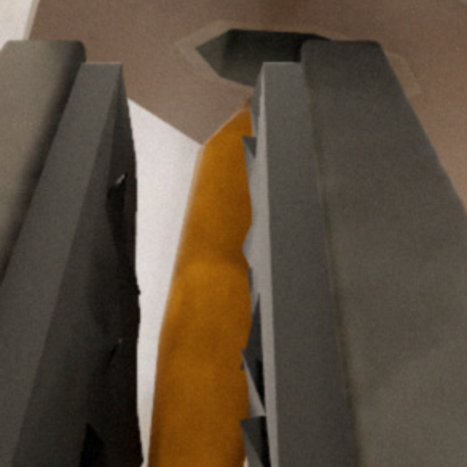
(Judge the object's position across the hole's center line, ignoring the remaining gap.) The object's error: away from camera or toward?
Away from the camera.

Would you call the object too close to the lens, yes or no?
No

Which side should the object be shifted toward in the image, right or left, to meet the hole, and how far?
Right, 2 mm

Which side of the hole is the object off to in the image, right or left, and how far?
Left, 2 mm

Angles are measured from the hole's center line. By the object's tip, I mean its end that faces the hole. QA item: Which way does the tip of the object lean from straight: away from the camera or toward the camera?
The tip leans 10° away from the camera.
